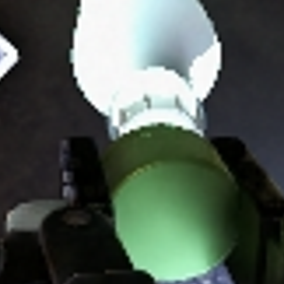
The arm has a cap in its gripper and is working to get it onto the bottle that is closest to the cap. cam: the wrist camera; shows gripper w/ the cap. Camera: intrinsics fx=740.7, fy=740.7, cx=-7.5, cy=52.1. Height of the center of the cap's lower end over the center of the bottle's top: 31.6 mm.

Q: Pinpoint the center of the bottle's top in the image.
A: (159, 146)
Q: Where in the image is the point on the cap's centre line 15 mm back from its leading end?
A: (172, 219)
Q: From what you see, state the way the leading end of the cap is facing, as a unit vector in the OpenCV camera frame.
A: [0.03, -0.29, 0.96]
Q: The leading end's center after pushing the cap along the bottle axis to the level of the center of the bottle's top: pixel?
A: (148, 120)
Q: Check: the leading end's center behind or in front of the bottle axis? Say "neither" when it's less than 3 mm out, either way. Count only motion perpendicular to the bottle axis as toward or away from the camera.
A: in front
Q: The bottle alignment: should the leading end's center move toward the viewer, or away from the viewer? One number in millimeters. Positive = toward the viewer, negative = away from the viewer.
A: -7.5
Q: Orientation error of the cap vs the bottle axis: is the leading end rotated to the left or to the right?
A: left
